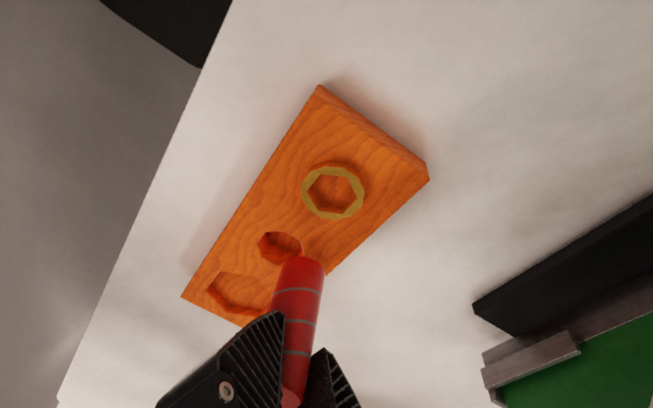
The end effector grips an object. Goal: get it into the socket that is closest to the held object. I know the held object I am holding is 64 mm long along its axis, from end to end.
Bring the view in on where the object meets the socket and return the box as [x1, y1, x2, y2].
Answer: [240, 200, 430, 390]
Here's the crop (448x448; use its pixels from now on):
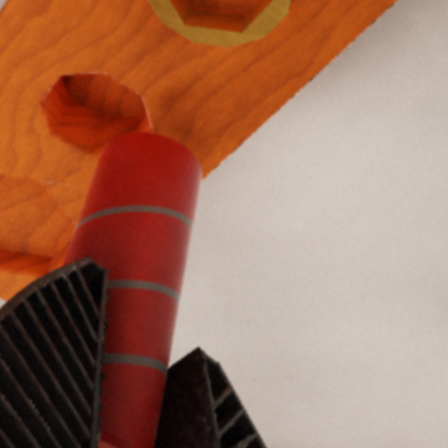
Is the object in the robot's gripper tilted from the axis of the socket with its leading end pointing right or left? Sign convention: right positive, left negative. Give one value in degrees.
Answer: 0
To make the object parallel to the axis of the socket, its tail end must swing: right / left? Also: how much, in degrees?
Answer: 0°
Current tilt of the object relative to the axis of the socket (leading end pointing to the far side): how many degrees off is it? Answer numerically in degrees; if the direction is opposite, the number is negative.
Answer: -1
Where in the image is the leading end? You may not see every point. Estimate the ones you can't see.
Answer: (150,167)
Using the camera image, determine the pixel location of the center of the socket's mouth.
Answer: (95,116)
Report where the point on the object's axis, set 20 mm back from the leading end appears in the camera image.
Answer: (132,239)
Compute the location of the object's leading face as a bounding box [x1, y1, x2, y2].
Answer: [99, 128, 202, 202]
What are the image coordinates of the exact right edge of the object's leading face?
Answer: (200,182)
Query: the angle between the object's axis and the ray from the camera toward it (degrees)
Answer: 49
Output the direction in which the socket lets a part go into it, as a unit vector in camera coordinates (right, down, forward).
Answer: [0.13, -0.57, 0.81]
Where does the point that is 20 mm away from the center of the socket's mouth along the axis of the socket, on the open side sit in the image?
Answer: (73,177)
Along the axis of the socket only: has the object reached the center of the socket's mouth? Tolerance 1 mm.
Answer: No
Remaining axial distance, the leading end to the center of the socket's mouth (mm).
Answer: 14.1 mm
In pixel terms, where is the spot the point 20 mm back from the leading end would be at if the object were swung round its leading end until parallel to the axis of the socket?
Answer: (132,238)
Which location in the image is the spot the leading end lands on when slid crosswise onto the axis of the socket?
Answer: (80,158)
